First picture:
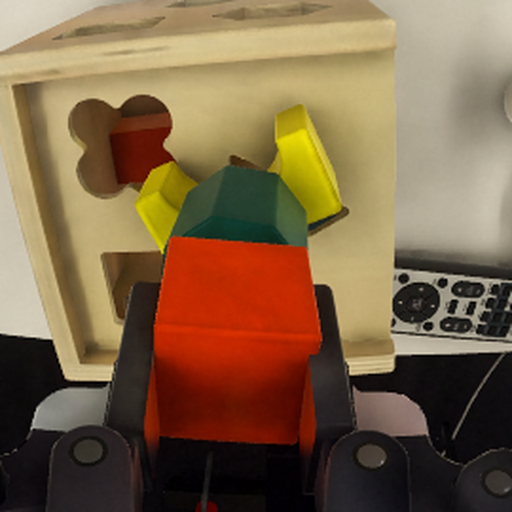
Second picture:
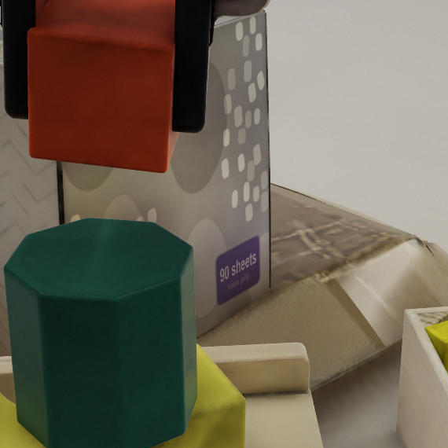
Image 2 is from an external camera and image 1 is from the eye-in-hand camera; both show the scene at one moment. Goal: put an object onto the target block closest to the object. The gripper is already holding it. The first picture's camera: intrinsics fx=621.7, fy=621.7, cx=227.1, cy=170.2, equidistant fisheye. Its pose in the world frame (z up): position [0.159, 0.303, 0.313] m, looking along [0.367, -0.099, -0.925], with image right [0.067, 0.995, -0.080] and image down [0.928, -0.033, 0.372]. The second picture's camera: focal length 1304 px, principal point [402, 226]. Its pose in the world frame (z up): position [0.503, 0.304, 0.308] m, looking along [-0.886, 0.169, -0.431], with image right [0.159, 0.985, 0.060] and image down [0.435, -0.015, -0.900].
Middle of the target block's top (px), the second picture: [100, 254]
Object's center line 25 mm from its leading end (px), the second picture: [113, 28]
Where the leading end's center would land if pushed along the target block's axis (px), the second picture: [114, 229]
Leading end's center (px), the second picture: [111, 135]
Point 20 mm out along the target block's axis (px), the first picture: [225, 333]

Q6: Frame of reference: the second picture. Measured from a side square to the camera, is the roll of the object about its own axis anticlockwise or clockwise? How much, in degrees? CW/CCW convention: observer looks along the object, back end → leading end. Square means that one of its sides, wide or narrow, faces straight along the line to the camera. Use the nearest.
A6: Clockwise, 10°
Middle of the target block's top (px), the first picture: [232, 287]
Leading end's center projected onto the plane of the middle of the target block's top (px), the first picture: [239, 246]

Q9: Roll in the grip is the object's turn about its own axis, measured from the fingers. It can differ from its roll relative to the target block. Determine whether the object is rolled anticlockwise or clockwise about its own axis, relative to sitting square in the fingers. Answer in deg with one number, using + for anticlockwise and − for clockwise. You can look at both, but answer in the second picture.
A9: -4

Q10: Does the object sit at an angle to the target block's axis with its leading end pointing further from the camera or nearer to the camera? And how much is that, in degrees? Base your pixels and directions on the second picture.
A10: Further, 5°

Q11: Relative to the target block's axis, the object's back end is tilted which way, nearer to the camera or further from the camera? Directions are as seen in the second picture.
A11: Nearer

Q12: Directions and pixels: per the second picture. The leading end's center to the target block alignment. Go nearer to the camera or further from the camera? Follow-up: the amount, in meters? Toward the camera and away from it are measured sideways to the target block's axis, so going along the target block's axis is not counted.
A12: Nearer, 0.0119 m
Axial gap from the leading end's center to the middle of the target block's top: 0.0227 m

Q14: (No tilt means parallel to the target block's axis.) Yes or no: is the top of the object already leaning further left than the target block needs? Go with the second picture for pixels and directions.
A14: no
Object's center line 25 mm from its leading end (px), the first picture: [231, 378]
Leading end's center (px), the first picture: [232, 296]
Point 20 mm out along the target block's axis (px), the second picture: [96, 169]
